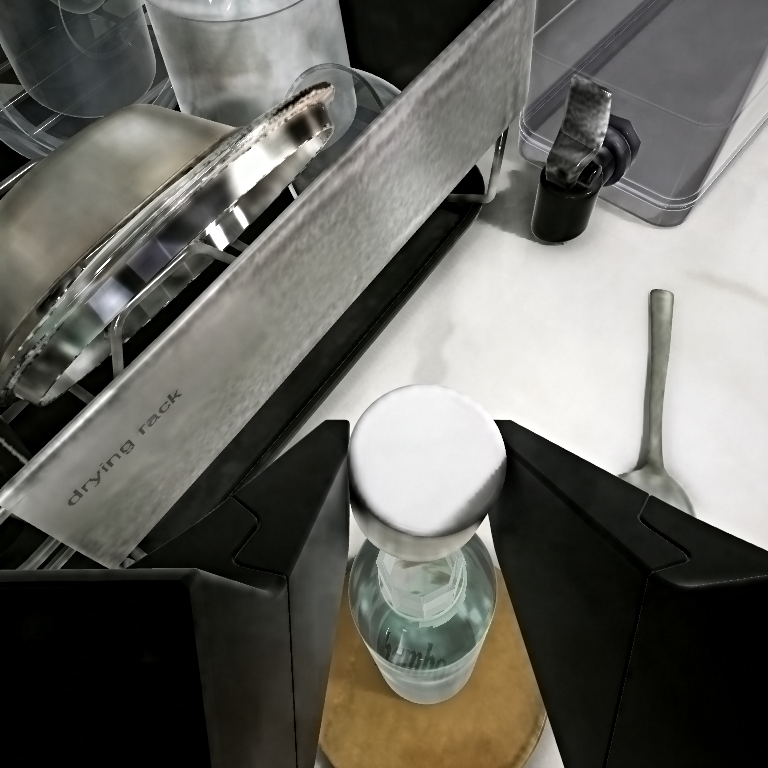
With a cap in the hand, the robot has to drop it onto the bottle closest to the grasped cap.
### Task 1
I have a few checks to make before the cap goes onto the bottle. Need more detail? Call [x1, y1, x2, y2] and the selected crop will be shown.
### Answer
[320, 400, 600, 680]
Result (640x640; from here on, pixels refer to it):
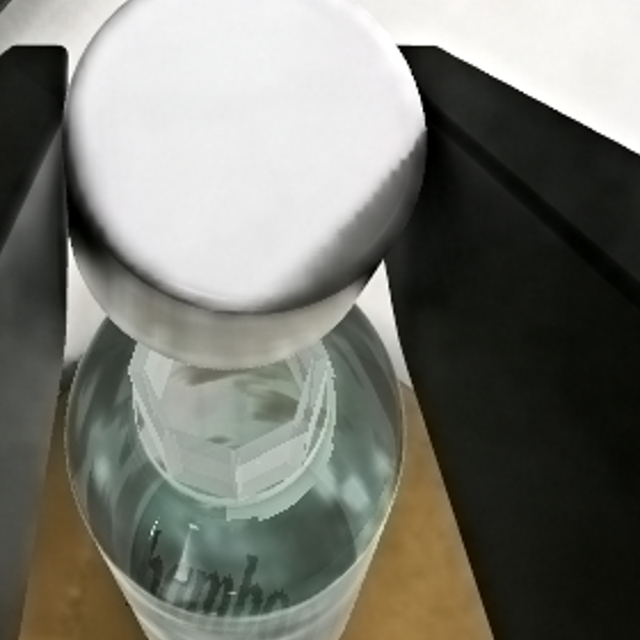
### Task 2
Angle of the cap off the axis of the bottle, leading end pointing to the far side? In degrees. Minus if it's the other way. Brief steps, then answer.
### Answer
Leading end at [223, 210]
20 mm back along its center line: [244, 130]
If it were straight, that would be at [216, 100]
The difference has a component of 30.6 px to the near side
At about 14.92 px/mm, that's 30.6 / 14.92 = 2.1 mm
Its top leans asin(2.1 / 20) = 6° that way, so its leading end points to the far side
Answer: 6
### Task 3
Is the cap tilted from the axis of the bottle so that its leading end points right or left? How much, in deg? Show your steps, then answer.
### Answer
Leading end at [223, 210]
20 mm back along its center line: [244, 130]
If it were straight, that would be at [216, 100]
The difference has a component of 25.6 px right
At about 16.19 px/mm, that's 25.6 / 16.19 = 1.6 mm
Its top leans asin(1.6 / 20) = 5° that way, so its leading end points left
Answer: left, 5°
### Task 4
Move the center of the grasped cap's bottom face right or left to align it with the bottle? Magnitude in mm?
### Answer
left, 0.3 mm
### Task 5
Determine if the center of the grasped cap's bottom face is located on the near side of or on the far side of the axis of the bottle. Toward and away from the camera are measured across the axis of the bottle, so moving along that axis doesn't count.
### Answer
far side
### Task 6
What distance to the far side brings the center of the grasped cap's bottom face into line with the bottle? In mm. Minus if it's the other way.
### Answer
-3.7
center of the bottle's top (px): [228, 362]
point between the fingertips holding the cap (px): [195, 115]
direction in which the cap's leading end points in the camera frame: [-0.02, 0.40, 0.92]
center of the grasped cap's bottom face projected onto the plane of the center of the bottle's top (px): [229, 322]
